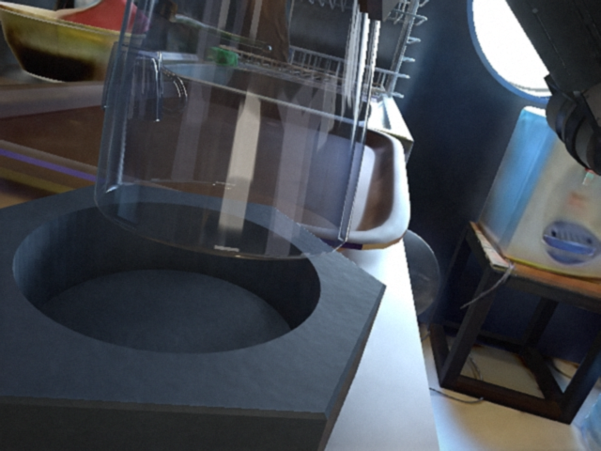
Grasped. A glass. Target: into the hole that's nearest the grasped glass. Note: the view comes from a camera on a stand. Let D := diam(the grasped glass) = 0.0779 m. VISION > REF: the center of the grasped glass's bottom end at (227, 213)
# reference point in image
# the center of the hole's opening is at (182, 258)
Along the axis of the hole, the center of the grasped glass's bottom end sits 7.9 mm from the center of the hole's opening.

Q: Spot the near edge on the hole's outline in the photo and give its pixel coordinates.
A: (158, 352)
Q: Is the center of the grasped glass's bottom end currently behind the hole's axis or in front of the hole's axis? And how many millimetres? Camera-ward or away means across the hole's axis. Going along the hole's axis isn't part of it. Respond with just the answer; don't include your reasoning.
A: Behind, 19 mm
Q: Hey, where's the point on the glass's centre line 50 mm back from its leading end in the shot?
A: (253, 49)
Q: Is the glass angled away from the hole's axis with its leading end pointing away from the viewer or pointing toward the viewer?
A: Toward
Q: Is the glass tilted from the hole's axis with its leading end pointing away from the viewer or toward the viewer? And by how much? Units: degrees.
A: Toward, 6.6°
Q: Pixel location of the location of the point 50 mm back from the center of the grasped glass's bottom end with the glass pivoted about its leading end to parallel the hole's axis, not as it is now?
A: (257, 49)
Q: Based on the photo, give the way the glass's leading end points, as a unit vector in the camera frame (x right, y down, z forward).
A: [-0.20, 0.94, 0.26]
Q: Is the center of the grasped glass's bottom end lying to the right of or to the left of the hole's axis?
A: Right
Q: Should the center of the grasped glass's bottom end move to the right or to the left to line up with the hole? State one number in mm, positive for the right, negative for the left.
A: -11
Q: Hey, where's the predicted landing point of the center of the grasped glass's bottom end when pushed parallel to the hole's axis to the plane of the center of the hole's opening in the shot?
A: (223, 235)
